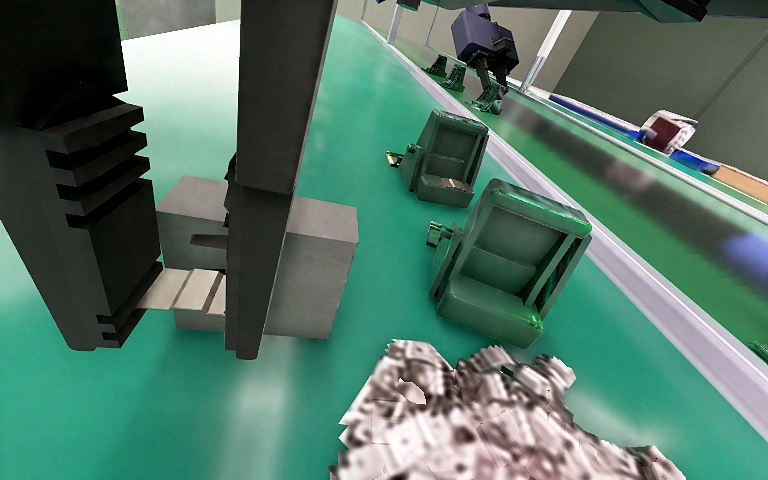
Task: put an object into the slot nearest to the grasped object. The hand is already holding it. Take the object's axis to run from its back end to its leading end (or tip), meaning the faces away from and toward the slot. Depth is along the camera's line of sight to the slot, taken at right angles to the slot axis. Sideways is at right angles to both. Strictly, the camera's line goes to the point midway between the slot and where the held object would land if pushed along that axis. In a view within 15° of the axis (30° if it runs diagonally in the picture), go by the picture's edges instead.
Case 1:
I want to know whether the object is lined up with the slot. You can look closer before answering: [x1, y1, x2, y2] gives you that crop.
[140, 170, 310, 340]
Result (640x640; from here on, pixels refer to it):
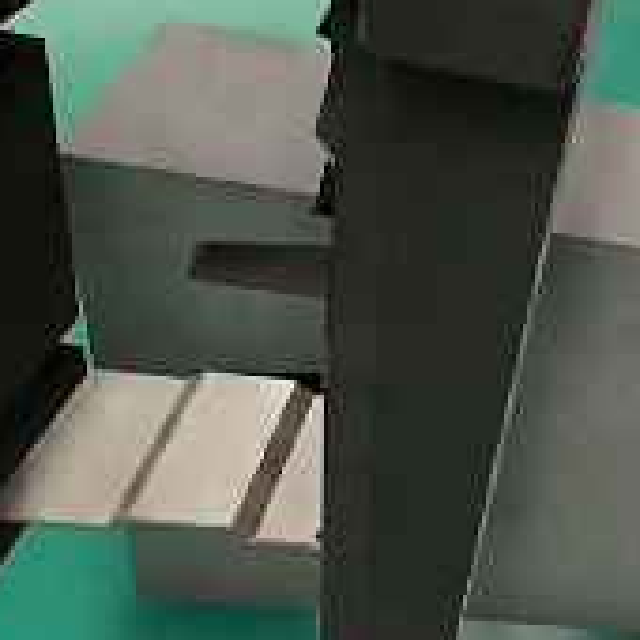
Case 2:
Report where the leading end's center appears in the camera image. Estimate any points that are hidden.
[239, 393]
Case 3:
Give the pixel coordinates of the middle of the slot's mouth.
[344, 275]
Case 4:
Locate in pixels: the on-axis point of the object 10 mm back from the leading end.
[168, 536]
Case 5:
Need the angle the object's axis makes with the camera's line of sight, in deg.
50°
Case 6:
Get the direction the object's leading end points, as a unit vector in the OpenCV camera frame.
[-0.11, -0.63, 0.77]
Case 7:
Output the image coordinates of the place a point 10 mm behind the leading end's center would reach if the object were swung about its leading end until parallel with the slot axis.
[168, 534]
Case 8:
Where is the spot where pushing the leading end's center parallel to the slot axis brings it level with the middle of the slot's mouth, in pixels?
[304, 263]
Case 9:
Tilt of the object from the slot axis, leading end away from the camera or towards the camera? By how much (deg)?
towards, 1°
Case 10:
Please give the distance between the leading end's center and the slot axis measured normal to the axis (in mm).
2 mm
